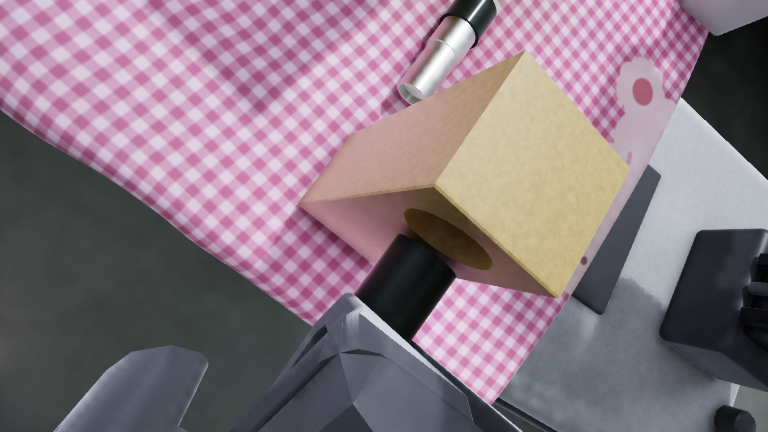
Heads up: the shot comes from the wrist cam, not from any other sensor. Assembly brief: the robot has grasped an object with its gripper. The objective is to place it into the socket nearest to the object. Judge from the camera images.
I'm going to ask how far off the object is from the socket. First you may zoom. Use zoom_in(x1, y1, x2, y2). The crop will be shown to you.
zoom_in(330, 120, 540, 330)
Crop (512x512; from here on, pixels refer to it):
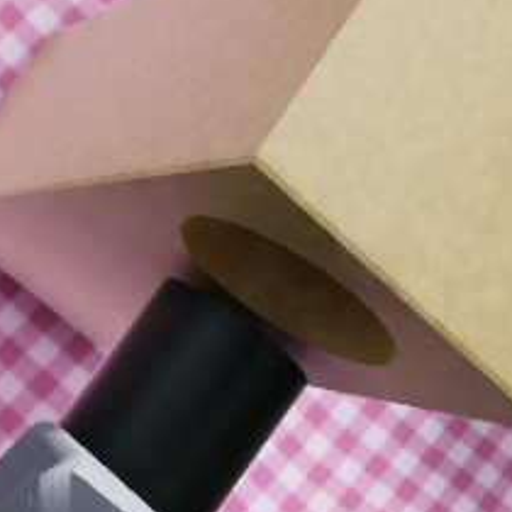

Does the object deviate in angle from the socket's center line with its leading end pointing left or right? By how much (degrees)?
Right, 3 deg

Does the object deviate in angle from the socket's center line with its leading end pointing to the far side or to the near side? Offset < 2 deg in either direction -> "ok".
Near side

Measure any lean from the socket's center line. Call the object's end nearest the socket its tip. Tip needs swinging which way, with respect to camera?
Away from the camera.

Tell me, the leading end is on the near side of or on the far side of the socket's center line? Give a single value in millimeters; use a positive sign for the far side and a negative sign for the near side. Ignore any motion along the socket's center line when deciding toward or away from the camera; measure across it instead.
+18.4

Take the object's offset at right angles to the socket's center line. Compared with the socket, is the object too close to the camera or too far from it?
Too far
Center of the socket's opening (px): [284, 292]
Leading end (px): [235, 331]
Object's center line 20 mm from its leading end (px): [135, 467]
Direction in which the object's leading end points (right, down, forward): [0.60, -0.78, 0.18]
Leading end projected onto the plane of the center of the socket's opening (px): [243, 318]
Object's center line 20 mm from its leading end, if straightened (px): [143, 471]
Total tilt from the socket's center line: 5 deg
